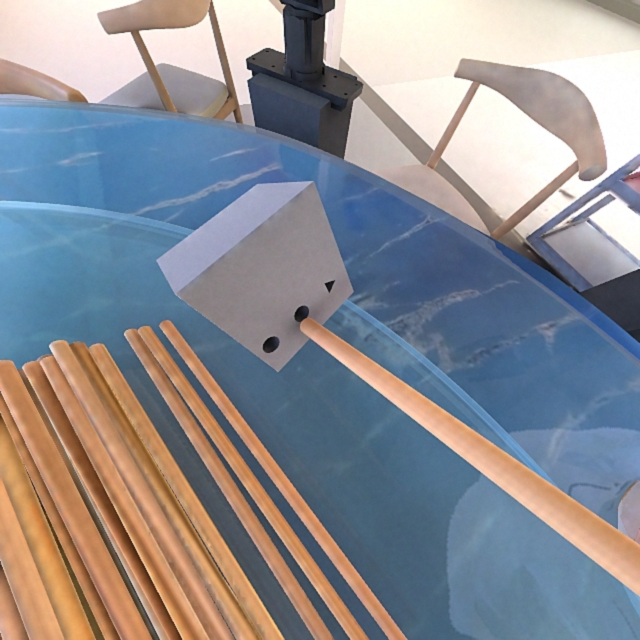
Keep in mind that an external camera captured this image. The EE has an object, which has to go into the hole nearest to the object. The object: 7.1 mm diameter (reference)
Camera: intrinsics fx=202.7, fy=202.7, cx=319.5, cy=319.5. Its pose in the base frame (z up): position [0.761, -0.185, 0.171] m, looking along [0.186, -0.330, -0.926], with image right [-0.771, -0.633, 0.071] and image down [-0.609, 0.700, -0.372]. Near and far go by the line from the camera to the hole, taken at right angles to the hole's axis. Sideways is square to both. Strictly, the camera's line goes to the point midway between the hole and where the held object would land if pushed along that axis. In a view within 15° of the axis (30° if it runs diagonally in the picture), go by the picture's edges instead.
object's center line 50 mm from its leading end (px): (408, 400)

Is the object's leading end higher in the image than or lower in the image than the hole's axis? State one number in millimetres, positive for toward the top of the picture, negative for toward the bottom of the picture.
-2.8

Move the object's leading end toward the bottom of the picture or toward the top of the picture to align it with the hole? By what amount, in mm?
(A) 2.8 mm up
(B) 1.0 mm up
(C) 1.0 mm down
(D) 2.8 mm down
A
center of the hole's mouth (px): (301, 313)
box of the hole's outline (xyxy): [294, 305, 309, 322]

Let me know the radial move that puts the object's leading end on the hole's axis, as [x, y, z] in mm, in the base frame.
[1.7, -1.7, 3.4]
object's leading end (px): (305, 324)
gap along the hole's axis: 2.7 mm
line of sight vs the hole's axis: 45 degrees

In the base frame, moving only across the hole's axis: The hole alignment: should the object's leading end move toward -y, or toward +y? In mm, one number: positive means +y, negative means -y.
-1.7

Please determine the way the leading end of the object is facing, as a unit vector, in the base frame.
[0.87, -0.10, -0.48]
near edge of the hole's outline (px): (296, 309)

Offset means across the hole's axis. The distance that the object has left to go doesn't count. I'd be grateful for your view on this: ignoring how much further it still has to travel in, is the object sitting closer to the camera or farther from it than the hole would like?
farther

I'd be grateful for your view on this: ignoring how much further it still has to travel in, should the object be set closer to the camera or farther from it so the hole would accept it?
closer
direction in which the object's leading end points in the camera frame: [-0.64, -0.42, 0.64]

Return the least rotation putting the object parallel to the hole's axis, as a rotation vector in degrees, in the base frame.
[0, 0, 1]
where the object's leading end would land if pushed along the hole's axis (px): (302, 321)
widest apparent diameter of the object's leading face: 16 px
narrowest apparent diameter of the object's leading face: 11 px
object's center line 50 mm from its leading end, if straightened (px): (410, 398)
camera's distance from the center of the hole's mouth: 9.0 cm
